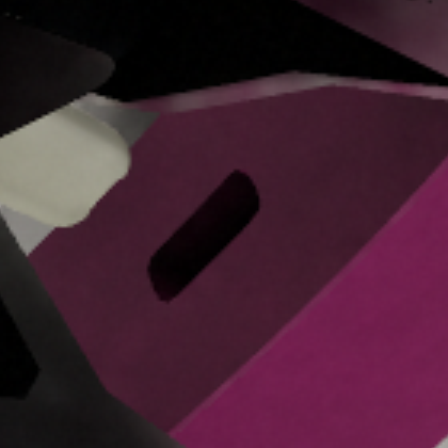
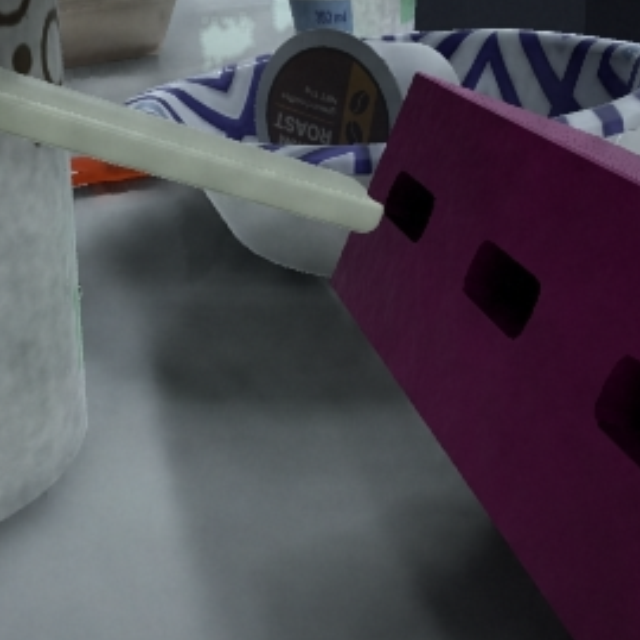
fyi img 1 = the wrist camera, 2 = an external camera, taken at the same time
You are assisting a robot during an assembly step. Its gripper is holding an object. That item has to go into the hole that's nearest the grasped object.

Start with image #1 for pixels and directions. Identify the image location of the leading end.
(102, 188)
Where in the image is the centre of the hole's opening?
(202, 236)
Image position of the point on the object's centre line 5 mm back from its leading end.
(61, 168)
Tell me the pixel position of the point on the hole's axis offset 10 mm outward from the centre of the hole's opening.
(133, 202)
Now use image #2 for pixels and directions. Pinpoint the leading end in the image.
(369, 207)
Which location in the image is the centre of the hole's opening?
(499, 286)
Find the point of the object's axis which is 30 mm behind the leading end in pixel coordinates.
(93, 125)
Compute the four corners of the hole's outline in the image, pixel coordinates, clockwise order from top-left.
(483, 234), (545, 284), (516, 345), (459, 288)
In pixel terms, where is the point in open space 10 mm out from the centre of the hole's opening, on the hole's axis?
(420, 263)
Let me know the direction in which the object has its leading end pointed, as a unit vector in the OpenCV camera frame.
[0.93, 0.26, 0.28]
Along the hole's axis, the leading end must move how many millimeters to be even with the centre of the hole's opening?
17.2 mm
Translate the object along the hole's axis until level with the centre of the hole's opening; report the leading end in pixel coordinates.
(506, 250)
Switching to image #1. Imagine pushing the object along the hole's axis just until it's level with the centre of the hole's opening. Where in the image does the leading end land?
(226, 249)
